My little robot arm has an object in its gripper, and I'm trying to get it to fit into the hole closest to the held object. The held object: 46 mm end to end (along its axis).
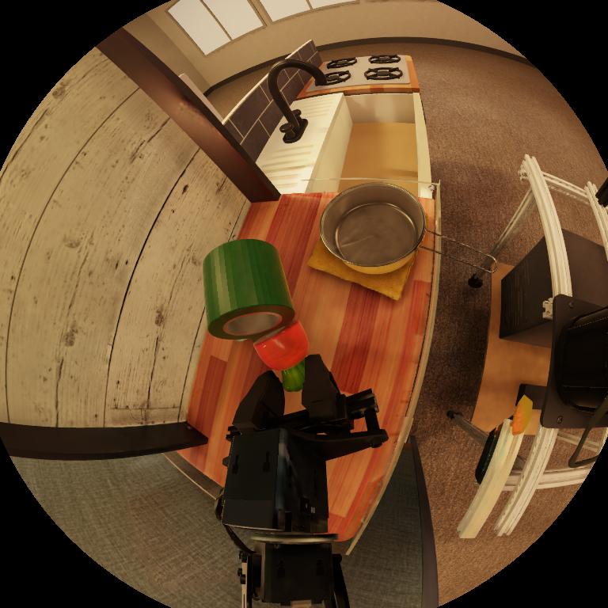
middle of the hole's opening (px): (252, 325)
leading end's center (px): (274, 331)
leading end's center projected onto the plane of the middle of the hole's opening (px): (272, 320)
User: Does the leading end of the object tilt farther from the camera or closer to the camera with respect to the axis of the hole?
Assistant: closer
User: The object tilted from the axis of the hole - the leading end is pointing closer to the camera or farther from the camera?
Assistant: closer
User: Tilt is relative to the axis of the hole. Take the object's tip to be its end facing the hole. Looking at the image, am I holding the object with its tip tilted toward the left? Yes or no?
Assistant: Yes
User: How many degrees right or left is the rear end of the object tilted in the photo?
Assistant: 16.4° right.
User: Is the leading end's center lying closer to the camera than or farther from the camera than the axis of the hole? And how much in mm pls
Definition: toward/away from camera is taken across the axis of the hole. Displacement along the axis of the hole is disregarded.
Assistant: farther, 0.4 mm
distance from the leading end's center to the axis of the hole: 14.6 mm
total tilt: 27.3°
